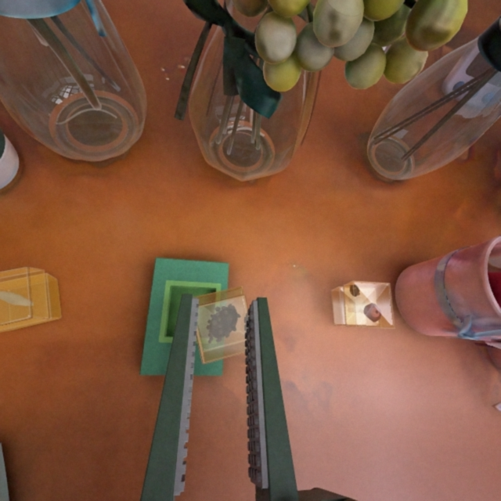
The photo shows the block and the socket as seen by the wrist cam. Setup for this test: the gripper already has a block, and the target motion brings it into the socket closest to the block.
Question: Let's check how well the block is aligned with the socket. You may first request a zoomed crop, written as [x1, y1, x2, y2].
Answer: [120, 230, 300, 410]
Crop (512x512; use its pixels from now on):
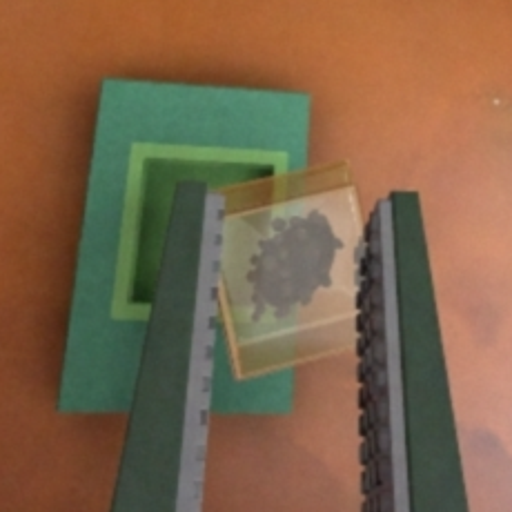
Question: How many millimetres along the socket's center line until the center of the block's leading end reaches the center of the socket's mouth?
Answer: Unclear when looking along the axis: about 14 to 33 mm. A side view would help.
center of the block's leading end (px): (291, 252)
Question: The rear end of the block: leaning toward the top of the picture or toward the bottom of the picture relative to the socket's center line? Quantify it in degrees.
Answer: down, 20 deg
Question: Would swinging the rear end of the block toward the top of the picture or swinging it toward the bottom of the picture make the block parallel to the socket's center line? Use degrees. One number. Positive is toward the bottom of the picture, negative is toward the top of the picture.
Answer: -20
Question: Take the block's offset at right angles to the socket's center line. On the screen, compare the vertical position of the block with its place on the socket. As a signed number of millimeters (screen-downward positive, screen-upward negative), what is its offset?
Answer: +5 mm
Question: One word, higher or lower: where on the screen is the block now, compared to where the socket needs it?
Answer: lower
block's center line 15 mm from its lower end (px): (296, 281)
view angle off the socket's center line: 3 deg
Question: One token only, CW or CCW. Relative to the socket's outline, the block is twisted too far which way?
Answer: CCW
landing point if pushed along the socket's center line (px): (281, 254)
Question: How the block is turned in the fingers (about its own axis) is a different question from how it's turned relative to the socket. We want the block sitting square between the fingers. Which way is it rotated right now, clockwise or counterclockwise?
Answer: Right now it's rotated counterclockwise, by 16°.
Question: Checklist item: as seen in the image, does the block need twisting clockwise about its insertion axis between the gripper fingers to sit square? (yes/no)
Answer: Yes
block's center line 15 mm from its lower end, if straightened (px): (298, 250)
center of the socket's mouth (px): (203, 231)
